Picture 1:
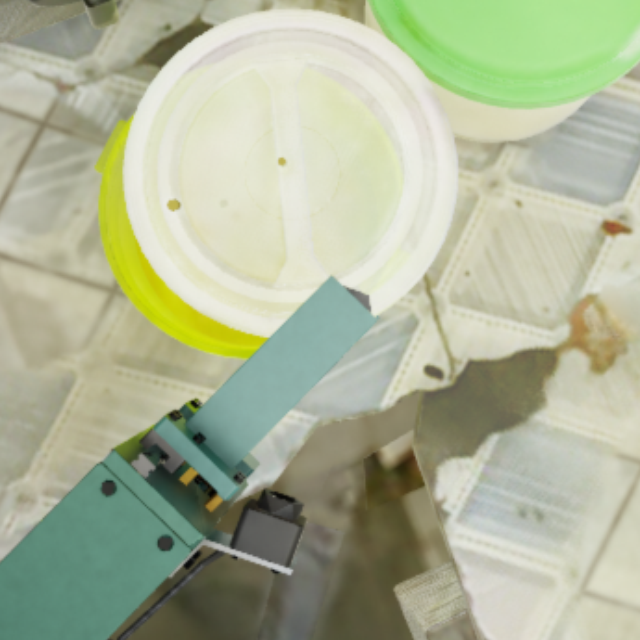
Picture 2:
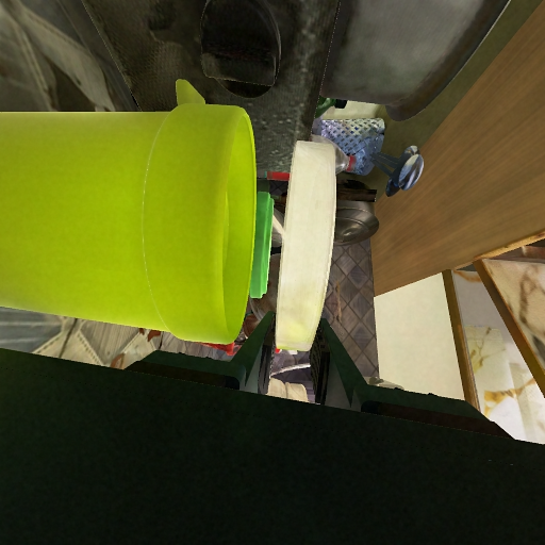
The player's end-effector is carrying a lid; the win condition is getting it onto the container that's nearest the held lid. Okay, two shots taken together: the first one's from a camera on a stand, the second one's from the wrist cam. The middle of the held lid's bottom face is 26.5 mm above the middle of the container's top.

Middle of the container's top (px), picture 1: (254, 204)
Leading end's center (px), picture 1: (294, 174)
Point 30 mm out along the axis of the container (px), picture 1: (252, 194)
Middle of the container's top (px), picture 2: (246, 236)
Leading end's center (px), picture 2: (287, 250)
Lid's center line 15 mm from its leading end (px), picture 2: (309, 252)
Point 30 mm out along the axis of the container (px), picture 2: (295, 240)
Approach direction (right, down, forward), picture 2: [-1.00, -0.08, -0.01]
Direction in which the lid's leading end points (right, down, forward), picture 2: [-0.99, -0.10, 0.09]
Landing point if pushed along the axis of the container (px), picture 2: (248, 247)
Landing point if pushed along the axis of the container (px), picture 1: (294, 184)

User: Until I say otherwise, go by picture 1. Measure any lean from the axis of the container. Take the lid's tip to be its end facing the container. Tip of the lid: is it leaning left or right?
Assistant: Right.

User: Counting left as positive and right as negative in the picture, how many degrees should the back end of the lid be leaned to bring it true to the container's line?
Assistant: -4°

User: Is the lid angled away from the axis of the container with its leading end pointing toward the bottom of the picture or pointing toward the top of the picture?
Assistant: Up

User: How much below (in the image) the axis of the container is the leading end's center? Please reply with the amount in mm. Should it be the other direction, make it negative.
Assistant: -8.5

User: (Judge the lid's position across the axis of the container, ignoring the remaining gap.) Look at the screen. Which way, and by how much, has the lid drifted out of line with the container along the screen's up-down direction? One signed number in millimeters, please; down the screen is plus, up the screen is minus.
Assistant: -8.5 mm

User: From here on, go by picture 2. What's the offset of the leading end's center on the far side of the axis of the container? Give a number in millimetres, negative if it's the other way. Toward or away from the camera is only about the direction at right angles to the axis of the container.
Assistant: 16.9

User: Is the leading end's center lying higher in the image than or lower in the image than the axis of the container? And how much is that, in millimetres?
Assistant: 6.5 mm lower

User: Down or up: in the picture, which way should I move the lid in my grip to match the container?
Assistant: up
